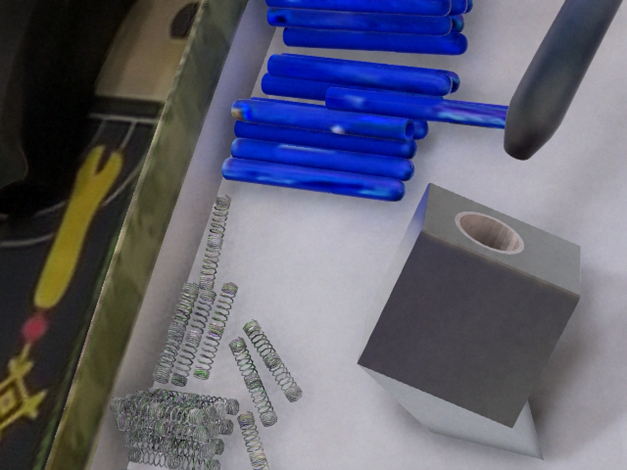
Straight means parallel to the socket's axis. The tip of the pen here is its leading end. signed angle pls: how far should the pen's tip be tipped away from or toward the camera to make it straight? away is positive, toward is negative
-2°
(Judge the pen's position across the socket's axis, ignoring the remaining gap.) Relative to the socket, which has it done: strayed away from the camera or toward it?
toward
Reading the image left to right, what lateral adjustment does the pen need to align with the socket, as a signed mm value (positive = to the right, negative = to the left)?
+2.8 mm
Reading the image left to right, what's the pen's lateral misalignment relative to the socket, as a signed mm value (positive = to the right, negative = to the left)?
-2.8 mm
